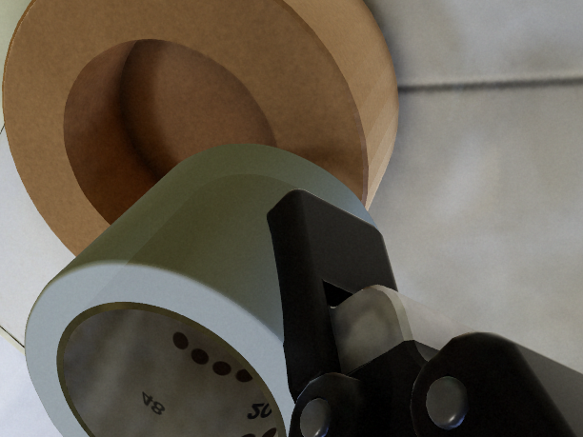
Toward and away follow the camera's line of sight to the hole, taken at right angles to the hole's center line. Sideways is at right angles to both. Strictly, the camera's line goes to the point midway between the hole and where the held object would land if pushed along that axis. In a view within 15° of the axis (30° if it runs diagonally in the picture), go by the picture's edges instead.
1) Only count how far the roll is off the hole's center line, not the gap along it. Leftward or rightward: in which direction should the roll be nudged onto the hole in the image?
Leftward
